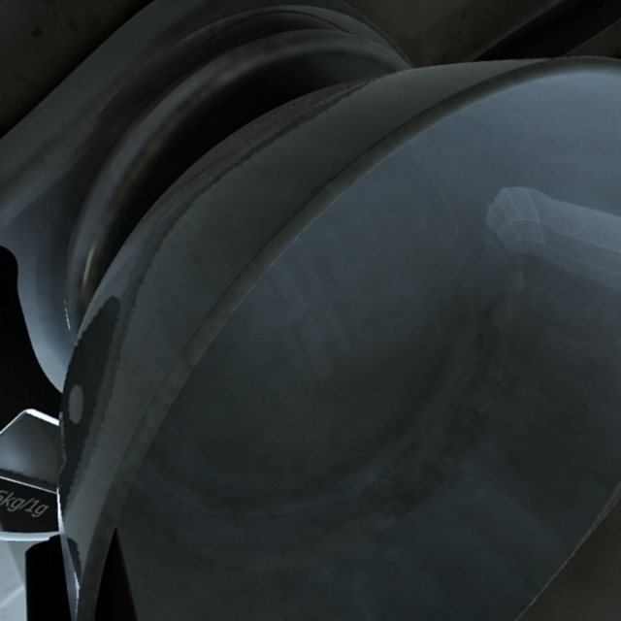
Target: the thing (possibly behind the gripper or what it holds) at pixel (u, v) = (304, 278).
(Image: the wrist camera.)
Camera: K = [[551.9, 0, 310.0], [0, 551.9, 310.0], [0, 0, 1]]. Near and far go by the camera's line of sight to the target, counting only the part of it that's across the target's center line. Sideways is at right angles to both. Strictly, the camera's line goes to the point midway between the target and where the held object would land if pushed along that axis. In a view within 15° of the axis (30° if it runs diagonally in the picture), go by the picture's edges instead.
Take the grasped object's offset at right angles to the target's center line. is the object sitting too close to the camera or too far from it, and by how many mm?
too far from the camera, 9.5 mm
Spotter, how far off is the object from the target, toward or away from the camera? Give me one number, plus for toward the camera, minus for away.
-9.5 mm
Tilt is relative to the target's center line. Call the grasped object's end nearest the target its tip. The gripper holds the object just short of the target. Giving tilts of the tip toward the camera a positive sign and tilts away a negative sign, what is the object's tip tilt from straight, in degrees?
-10°
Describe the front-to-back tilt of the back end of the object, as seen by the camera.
Leaning toward the camera
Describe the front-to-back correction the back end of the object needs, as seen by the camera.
Leaning away from the camera
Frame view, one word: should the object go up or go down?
up
